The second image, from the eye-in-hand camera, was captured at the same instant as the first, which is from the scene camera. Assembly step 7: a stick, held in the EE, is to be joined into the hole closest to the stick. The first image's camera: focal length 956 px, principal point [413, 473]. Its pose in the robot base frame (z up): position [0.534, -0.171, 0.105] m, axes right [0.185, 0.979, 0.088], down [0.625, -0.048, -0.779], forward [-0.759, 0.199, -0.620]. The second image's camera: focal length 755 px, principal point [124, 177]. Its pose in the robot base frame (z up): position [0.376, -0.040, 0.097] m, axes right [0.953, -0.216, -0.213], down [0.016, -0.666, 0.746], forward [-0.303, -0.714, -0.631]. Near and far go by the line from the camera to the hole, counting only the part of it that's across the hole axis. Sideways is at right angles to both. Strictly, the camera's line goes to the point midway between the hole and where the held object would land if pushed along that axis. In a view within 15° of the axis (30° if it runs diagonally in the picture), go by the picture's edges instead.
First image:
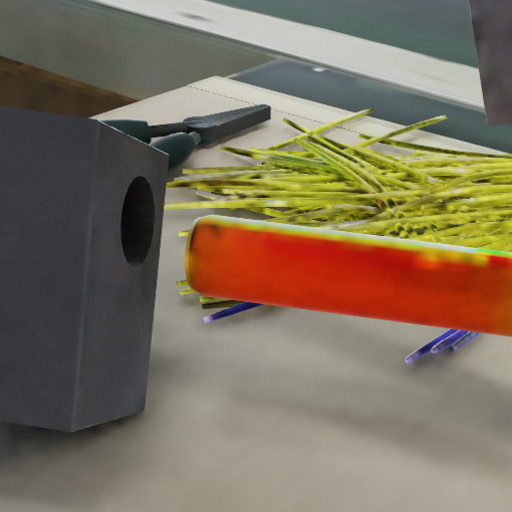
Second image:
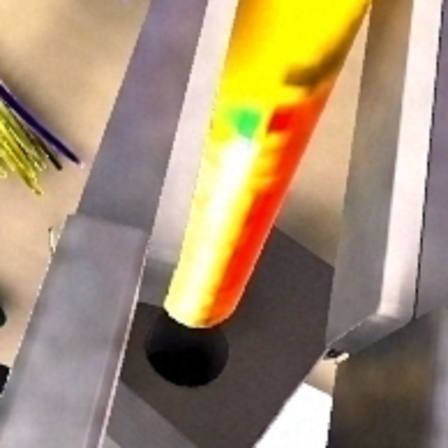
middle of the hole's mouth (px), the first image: [138, 222]
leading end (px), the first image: [196, 254]
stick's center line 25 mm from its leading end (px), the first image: [312, 269]
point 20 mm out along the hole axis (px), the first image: [231, 235]
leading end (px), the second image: [196, 295]
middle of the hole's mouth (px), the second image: [186, 346]
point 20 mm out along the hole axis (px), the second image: [203, 300]
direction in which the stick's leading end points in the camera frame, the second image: [-0.10, 0.61, 0.78]
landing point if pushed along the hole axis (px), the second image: [186, 322]
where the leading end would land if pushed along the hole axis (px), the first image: [142, 246]

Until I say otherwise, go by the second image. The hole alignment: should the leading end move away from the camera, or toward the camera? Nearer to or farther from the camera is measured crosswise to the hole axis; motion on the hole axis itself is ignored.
toward

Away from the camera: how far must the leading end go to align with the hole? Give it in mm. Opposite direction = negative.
-5.7

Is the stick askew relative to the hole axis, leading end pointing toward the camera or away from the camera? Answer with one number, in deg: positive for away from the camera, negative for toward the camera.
1.0

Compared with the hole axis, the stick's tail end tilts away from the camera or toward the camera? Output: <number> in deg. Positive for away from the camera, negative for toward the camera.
-1.0
